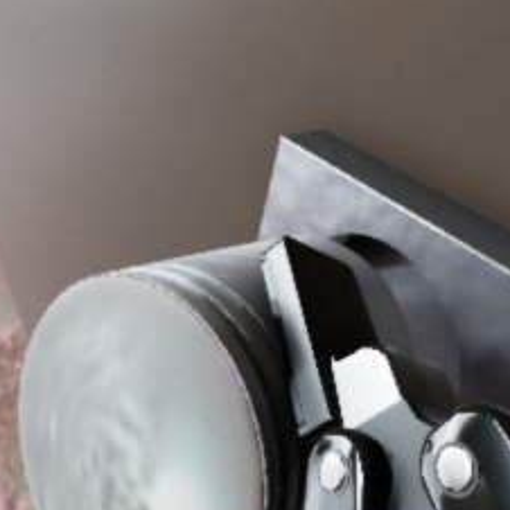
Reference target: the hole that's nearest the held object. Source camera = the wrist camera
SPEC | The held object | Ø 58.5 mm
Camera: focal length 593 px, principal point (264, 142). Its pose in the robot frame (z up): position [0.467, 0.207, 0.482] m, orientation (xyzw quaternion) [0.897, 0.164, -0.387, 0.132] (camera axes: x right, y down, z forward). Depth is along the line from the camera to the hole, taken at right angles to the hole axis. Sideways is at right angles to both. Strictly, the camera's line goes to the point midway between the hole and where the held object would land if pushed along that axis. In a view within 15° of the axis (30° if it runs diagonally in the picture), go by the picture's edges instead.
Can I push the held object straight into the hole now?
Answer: Not yet. Swing the held object's rear end 18° to the far side, pivoting on its leading end. Move the held object 4.7 mm toward the bottom of the picture. Then slide it straight in.
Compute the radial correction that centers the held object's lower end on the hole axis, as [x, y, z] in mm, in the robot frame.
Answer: [3.7, -3.0, 0.0]
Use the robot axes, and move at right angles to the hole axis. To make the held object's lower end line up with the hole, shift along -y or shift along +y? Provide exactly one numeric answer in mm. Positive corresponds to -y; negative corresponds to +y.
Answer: 3.0
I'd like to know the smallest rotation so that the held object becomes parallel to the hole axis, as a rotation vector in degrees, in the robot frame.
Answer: [14, -11, 0]
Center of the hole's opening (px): (366, 334)
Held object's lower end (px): (307, 344)
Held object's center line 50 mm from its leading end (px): (188, 409)
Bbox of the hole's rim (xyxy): [293, 233, 460, 440]
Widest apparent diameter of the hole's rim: 221 px
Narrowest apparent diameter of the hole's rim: 147 px
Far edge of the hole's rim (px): (307, 363)
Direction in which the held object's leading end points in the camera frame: [0.54, 0.03, 0.84]
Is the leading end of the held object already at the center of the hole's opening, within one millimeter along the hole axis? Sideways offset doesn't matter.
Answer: No
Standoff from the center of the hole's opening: 22.0 mm
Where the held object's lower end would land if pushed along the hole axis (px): (359, 319)
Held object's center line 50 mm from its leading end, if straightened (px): (145, 423)
